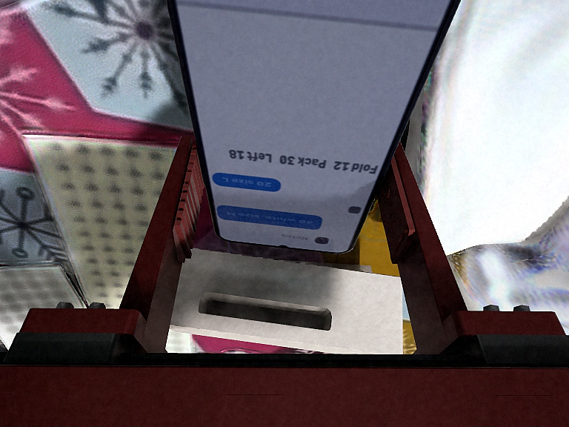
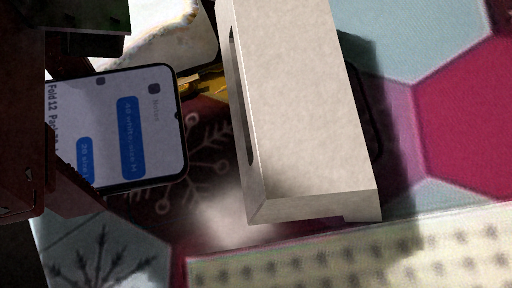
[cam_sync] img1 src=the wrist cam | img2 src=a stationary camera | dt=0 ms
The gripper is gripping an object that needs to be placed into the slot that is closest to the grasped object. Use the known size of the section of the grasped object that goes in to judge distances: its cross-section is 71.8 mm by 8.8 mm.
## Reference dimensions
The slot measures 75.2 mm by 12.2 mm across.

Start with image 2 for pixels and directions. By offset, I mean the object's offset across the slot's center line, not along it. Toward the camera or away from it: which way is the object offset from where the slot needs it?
Away
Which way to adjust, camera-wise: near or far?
Near.
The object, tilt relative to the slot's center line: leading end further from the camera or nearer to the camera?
Nearer
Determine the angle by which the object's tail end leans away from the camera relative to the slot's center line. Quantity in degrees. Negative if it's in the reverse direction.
9
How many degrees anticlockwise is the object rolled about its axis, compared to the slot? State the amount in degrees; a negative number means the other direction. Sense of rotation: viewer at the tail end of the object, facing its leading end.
1
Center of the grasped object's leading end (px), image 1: (283, 242)
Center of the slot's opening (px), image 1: (265, 310)
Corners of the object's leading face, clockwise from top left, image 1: (226, 229), (341, 242), (341, 256), (223, 242)
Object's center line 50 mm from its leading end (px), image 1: (289, 183)
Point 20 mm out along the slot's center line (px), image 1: (266, 305)
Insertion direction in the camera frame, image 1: [-0.06, 0.39, 0.92]
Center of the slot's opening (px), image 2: (240, 93)
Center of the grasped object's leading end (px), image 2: (182, 118)
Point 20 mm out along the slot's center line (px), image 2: (199, 95)
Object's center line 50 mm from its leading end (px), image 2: (90, 133)
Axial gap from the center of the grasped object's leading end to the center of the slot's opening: 26.2 mm
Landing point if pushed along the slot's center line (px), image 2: (229, 115)
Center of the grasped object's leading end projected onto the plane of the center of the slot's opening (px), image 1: (280, 256)
